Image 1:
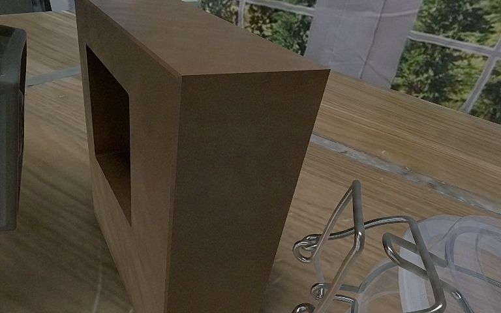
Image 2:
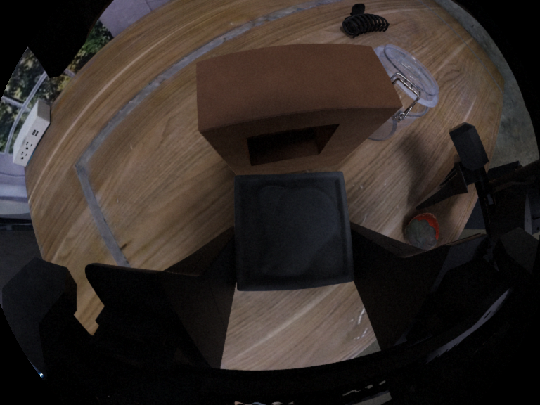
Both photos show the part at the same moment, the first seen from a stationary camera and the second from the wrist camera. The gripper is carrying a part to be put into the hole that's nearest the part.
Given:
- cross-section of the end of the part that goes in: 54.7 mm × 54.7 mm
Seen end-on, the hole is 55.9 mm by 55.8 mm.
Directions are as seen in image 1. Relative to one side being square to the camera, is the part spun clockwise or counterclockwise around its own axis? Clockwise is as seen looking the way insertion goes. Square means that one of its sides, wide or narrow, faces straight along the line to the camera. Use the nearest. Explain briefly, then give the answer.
Across its leading end, its midline runs from (21, 184) to (24, 50)
Square to the camera, that would run from (20, 198) to (25, 48)
So it's rolled about 28° clockwise
=> clockwise
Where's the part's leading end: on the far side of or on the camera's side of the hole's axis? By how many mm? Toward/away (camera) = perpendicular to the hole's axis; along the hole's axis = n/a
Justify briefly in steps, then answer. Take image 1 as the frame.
Image 1: leading end at (22, 124), hole at (107, 133)
Image 2: leading end at (286, 188), hole at (288, 147)
Let g be the gap along the axis, d the offset away from image 1's camera, and s the offset downward in image 1
s ≈ -7.0 mm
In image 1 it looks 27.6 mm out along the axis: 0.98 g + 0.21 d + 0.01 s = 27.6
In image 2 it looks -6.3 mm across the axis (right is positive): -0.94 d + 0.34 s = -6.3
Solving: g = 27.3 mm, d = 4.2 mm
=> far side, 4.2 mm
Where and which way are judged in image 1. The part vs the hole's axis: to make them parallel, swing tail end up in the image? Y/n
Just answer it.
no
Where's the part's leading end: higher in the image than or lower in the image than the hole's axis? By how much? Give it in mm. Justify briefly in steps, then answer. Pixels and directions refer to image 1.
Leading end at (22, 124), hole at (107, 133)
Gap along the axis ≈ 27.3 mm
Pushed straight in, it lands at (102, 116)
Its miss has a component of 17.4 px up in the image
Scale that way ≈ 2.5 px/mm
Offset = 17.4 / 2.5 = 7.0 mm
=> higher, 7.0 mm
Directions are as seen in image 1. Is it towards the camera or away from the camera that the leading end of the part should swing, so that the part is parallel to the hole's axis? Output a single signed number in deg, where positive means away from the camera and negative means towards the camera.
2
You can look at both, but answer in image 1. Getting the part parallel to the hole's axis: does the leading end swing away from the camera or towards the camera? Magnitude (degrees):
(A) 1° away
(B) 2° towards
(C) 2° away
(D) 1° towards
C
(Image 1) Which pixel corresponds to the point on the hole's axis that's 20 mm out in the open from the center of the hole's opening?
(50, 140)
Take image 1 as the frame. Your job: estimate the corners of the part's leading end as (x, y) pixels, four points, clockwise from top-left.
(27, 28), (24, 149), (17, 233), (20, 82)
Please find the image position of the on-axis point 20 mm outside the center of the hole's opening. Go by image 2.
(294, 176)
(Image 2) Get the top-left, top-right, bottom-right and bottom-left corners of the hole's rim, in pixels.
(239, 139), (340, 123), (319, 154), (251, 166)
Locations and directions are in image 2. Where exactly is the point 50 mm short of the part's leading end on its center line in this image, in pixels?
(291, 272)
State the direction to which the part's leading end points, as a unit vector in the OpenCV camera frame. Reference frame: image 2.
[-0.05, -0.97, 0.25]
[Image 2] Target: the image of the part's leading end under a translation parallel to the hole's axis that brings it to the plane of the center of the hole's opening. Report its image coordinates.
(278, 147)
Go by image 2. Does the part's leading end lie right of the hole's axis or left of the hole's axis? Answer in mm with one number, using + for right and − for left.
-6.5
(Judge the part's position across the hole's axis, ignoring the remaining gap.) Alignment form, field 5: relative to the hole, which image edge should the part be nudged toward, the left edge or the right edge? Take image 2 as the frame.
Right edge
